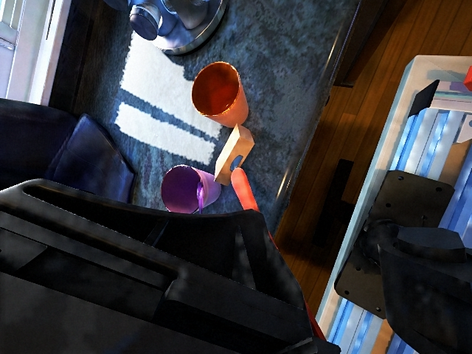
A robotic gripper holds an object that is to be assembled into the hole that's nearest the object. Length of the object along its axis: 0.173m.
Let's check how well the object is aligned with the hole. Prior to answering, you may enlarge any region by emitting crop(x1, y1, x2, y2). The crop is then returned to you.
crop(180, 110, 280, 210)
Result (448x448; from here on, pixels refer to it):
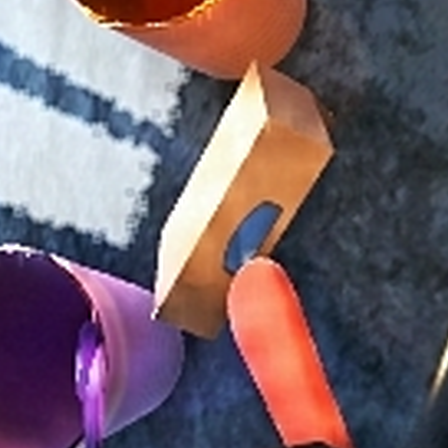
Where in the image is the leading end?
[245, 277]
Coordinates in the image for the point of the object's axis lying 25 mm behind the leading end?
[270, 331]
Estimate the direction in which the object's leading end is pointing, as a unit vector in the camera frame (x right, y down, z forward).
[-0.24, -0.56, 0.79]
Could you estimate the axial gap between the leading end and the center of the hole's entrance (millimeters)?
20.1
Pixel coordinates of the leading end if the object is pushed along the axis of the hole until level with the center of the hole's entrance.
[242, 241]
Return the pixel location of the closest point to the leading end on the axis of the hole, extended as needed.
[252, 274]
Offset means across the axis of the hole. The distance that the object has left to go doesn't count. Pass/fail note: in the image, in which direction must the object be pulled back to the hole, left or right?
Right
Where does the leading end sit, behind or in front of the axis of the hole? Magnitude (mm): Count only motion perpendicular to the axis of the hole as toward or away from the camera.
0.7 mm behind
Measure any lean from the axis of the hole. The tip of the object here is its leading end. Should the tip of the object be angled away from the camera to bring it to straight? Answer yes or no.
yes
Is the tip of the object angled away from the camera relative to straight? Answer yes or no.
no
